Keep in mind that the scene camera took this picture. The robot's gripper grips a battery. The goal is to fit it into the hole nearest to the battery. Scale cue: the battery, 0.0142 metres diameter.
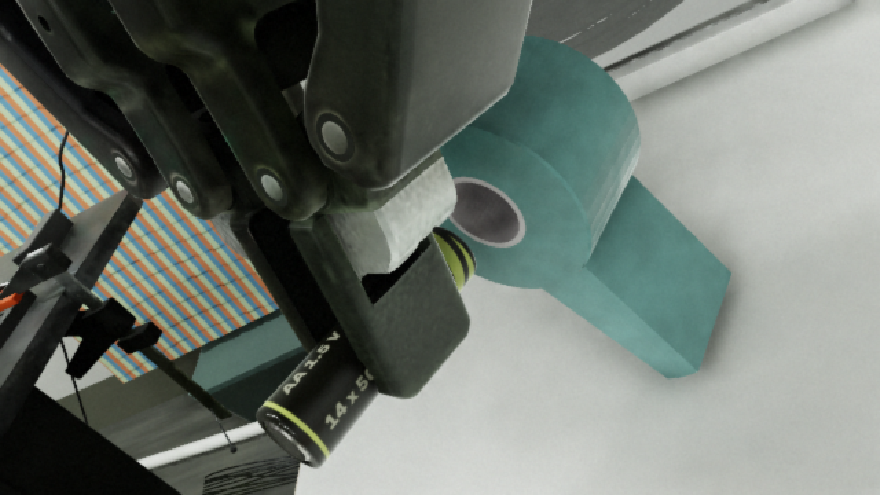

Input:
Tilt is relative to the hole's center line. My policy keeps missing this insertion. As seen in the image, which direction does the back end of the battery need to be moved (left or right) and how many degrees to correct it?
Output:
Right, 5 degrees
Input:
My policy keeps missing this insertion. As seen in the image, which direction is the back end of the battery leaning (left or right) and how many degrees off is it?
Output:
Left, 5 degrees
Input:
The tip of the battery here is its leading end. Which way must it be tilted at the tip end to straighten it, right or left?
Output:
left
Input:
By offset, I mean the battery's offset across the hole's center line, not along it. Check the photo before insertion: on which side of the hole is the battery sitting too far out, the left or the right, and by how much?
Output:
The left, 1.3 mm
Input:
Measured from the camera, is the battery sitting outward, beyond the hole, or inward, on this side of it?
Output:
Inward
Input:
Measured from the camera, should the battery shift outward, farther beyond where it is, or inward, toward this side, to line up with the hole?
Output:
Outward
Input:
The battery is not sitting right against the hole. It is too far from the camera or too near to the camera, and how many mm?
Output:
Too near to the camera, by 1.4 mm.
